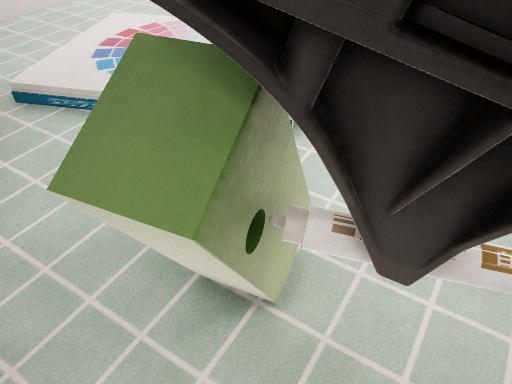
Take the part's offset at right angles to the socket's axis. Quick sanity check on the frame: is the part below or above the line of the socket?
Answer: Above
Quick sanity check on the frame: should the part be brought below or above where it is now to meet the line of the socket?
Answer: Below
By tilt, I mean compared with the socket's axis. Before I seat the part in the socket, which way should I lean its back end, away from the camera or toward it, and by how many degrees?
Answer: Toward the camera, by 13 degrees.
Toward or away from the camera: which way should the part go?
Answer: Toward the camera
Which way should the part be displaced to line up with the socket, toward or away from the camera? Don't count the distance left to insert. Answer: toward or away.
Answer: toward
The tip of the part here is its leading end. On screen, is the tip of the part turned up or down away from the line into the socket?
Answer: down
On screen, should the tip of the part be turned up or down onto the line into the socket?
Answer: up
